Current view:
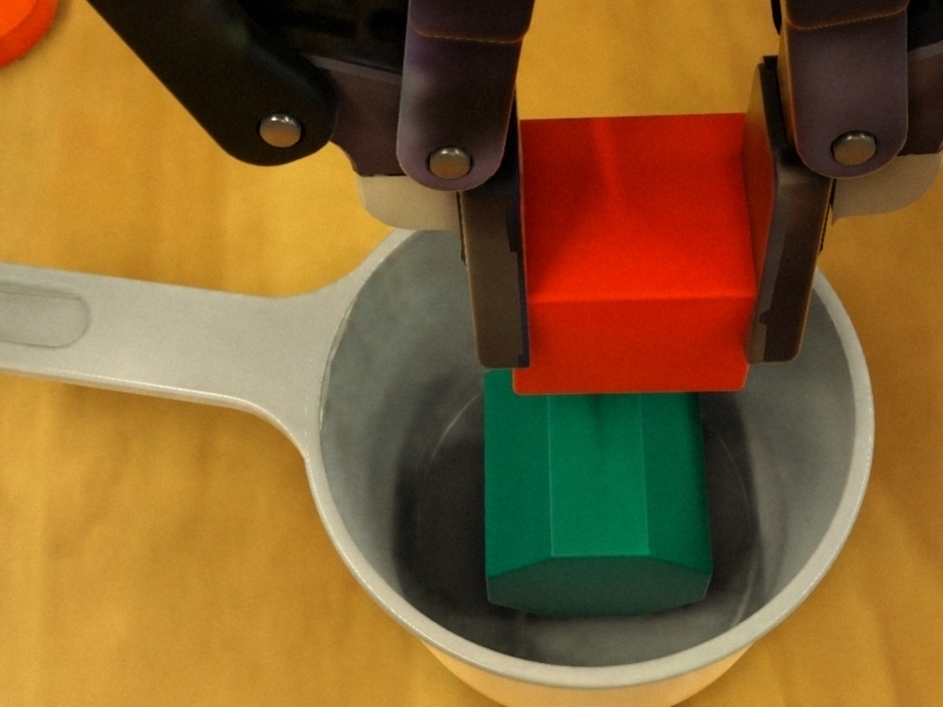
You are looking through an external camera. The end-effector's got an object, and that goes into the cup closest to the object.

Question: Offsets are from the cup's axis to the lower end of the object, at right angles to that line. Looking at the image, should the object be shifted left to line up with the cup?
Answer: Yes

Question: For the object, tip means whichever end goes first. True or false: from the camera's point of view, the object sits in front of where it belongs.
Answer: False

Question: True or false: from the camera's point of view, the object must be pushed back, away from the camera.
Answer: False
